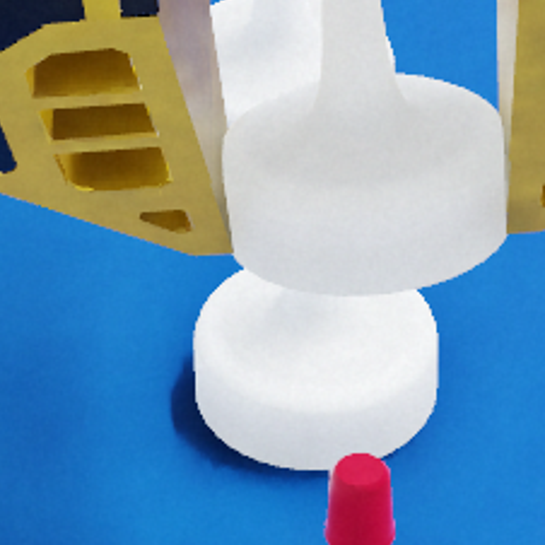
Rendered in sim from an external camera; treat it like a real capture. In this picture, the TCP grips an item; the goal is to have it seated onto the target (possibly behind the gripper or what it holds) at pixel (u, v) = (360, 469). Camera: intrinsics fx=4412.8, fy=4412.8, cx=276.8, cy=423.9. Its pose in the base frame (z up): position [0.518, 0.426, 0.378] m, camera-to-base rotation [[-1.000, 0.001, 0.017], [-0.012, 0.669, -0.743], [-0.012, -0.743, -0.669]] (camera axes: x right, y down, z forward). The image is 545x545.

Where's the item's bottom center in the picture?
[369, 224]

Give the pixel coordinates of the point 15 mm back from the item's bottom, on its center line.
[359, 104]

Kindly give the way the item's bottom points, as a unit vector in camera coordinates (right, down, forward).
[0.08, 0.85, 0.52]

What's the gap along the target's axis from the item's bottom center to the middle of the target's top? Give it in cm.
3.87 cm

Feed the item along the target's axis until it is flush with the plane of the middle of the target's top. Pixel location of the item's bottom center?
[368, 480]

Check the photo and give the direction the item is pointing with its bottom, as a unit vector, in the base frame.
[-0.07, 0.18, -0.98]

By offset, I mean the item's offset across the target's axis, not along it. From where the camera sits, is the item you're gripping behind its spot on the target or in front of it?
In front

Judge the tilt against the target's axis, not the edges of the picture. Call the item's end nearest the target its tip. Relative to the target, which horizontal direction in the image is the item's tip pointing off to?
Right

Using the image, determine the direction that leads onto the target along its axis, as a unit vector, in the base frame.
[0.00, 0.00, -1.00]

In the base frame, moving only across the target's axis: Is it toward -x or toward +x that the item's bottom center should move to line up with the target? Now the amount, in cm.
0.10 cm +x

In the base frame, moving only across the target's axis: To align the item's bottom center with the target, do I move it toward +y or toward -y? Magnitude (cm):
0.20 cm -y

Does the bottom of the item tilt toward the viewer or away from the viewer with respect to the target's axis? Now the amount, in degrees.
11° toward
